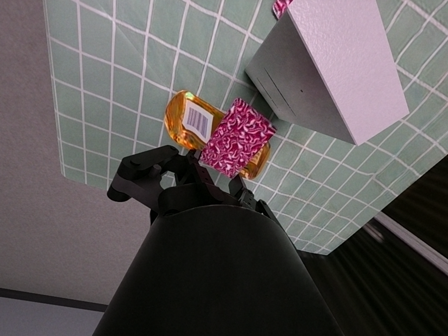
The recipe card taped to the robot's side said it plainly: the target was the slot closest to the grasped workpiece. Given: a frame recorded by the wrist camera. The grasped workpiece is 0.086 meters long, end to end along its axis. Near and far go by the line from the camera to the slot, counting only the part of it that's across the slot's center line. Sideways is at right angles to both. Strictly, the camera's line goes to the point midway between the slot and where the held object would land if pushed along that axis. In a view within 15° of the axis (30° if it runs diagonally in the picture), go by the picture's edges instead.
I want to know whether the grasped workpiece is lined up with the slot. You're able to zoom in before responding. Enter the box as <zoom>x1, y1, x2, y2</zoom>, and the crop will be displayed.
<zoom>160, 40, 310, 190</zoom>
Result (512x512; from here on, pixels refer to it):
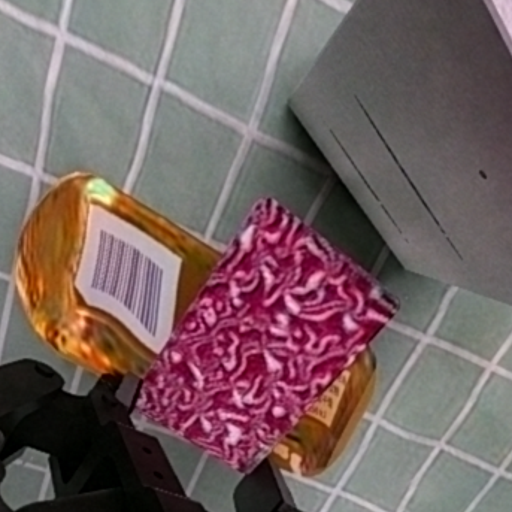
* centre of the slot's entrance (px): [410, 182]
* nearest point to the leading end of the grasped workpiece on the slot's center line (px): [337, 248]
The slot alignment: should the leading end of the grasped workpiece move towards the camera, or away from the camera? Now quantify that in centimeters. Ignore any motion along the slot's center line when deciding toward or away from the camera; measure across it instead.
towards, 0.2 cm
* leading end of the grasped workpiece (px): [337, 249]
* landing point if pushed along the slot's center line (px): [409, 184]
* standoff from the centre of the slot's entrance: 2.6 cm
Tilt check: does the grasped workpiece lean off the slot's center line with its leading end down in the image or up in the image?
up
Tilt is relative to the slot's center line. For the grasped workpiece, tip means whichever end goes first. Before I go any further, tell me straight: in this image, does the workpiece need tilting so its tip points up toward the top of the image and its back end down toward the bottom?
No
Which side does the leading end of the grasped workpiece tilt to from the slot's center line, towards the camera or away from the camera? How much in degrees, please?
towards, 10°
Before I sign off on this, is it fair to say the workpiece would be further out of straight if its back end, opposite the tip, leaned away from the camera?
Yes
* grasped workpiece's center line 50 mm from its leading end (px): [243, 372]
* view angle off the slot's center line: 74°
